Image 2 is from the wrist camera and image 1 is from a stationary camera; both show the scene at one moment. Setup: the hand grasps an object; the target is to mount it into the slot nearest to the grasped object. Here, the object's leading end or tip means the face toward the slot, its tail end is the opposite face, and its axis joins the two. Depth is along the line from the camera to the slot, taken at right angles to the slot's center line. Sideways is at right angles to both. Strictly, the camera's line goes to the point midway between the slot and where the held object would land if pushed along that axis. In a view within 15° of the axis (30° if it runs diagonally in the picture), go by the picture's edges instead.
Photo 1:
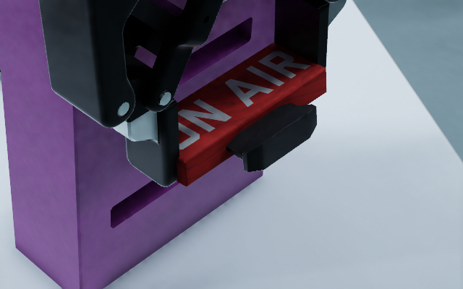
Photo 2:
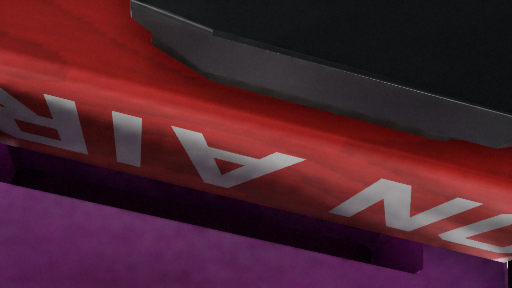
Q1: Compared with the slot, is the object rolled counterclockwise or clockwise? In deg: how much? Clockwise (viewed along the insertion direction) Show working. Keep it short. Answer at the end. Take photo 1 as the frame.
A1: Across its leading end, its midline runs from (130, 143) to (274, 52)
Matched to the slot, that would run from (131, 144) to (274, 52)
So it's rolled about 0°
Answer: 0°
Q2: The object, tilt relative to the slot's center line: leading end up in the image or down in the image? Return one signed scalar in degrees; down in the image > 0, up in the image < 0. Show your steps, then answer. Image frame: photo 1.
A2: Leading end at (205, 96)
30 mm back along its center line: (263, 128)
If it were straight, that would be at (263, 138)
The difference has a component of 8.3 px up in the image
At about 2.79 px/mm, that's 8.3 / 2.79 = 3.0 mm
Its tail end leans asin(3.0 / 30) = 6° that way, so its leading end points down in the image
Answer: +6
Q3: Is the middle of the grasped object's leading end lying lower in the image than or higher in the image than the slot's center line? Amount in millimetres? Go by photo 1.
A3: 2.9 mm lower
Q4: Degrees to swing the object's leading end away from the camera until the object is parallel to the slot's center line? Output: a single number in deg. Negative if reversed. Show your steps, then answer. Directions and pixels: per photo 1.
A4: Leading end at (205, 96)
30 mm back along its center line: (263, 128)
If it were straight, that would be at (263, 138)
The difference has a component of 5.1 px toward the camera
At about 1.28 px/mm, that's 5.1 / 1.28 = 4.0 mm
Its tail end leans asin(4.0 / 30) = 8° that way, so its leading end points away from the camera
Answer: -8
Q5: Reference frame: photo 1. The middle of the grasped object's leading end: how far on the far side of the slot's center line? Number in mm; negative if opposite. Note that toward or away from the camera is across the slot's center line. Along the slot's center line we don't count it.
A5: -4.6
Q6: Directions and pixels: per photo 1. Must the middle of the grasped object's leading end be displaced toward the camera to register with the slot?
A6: No
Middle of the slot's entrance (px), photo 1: (183, 71)
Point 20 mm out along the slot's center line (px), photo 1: (220, 98)
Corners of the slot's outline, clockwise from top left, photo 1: (109, 104), (252, 15), (250, 40), (109, 129)
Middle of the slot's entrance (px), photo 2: (214, 192)
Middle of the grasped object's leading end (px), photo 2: (267, 165)
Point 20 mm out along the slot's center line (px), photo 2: (238, 135)
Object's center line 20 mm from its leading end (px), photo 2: (308, 113)
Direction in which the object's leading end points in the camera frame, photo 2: [-0.20, 0.31, 0.93]
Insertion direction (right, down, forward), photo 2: [-0.22, 0.46, 0.86]
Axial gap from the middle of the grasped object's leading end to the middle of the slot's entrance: 17.0 mm
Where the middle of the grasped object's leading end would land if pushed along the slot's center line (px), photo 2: (242, 209)
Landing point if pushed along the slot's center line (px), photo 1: (173, 73)
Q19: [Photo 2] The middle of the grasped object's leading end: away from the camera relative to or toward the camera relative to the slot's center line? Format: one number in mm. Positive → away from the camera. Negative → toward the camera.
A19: -0.6
